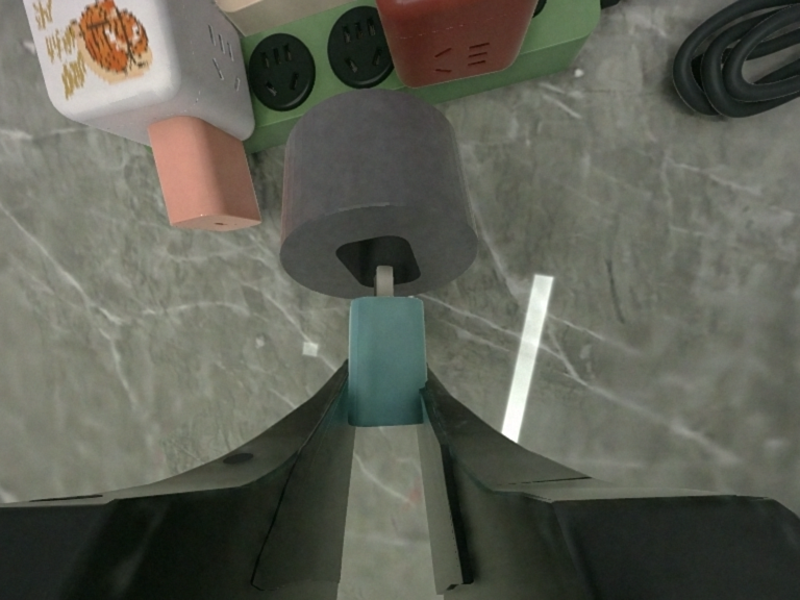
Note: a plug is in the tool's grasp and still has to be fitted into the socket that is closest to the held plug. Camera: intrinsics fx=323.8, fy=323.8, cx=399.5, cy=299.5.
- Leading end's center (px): (382, 271)
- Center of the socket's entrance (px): (381, 265)
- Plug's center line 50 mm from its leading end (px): (384, 394)
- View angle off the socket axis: 63°
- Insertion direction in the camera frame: [-0.08, -0.93, 0.36]
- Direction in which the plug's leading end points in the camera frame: [-0.02, -0.97, 0.23]
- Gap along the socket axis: 3 mm
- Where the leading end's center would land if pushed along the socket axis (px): (382, 265)
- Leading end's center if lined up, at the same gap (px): (382, 271)
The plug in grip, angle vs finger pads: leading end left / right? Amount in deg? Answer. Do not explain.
0°
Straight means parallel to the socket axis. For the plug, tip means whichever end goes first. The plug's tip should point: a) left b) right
a
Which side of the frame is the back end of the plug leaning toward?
Left
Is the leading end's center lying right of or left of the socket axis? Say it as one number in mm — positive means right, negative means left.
0
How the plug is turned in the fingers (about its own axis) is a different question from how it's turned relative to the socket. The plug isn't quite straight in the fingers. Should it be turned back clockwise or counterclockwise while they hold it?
It should be turned back counterclockwise, 8 degrees.
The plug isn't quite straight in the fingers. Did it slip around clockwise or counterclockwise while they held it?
It slipped around clockwise, 8 degrees.
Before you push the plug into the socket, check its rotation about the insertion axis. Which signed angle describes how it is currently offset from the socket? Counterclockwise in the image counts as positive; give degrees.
-22°
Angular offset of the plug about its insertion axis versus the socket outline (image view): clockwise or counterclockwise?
clockwise
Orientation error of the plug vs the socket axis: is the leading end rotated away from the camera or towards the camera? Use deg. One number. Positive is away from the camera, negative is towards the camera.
-8
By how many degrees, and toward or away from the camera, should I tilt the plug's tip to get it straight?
8 degrees, away from the camera.
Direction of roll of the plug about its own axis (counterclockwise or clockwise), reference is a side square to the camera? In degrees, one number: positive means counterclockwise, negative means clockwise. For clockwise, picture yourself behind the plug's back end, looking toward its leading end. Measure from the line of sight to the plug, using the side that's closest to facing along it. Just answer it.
-7
